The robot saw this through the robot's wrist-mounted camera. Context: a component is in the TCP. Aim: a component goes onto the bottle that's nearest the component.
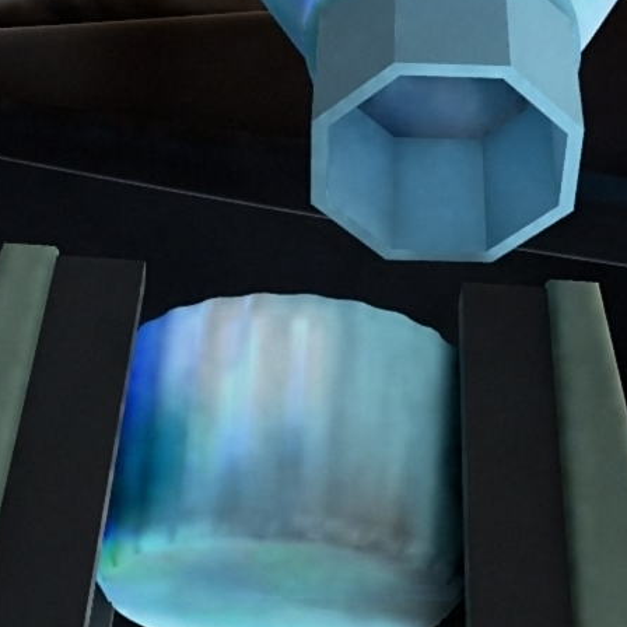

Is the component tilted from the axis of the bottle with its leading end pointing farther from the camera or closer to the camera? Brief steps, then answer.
If it were straight, the component would be seen about 50° from end-on
It's seen about 65° from end-on
Its back end leans 65 - 50 = 15° farther from the camera, so its leading end points closer to the camera
=> closer

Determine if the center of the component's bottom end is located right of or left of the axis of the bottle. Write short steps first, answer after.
Leading end at (294, 376), bottle at (444, 167)
Gap along the axis ≈ 15.3 mm
Pushed straight on, it lands at (304, 252)
Its miss has a component of 138.1 px left
Scale that way ≈ 10.61 px/mm
Offset = 138.1 / 10.61 = 13.0 mm
=> left

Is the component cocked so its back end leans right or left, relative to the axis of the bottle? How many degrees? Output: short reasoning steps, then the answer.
Leading end at (294, 376)
10 mm back along its center line: (286, 484)
If it were straight, that would be at (288, 469)
The difference has a component of 1.9 px left
At about 11.8 px/mm, that's 1.9 / 11.8 = 0.2 mm
Its back end leans asin(0.2 / 10) = 1° that way, so its leading end points right
=> left, 1 degree

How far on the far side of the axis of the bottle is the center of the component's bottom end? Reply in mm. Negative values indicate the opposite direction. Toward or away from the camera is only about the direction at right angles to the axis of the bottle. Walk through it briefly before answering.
Leading end at (294, 376), bottle at (444, 167)
Gap along the axis ≈ 15.3 mm
Pushed straight on, it lands at (304, 252)
Its miss has a component of 88.4 px farther from the camera
Scale that way ≈ 7.61 px/mm
Offset = 88.4 / 7.61 = 11.6 mm
=> 11.6

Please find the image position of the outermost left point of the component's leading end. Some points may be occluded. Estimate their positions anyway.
(115, 370)

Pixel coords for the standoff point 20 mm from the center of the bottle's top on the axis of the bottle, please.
(447, 332)

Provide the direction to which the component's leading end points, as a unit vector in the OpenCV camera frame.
[0.01, -0.79, 0.62]

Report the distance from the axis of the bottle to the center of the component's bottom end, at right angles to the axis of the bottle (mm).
17.4 mm
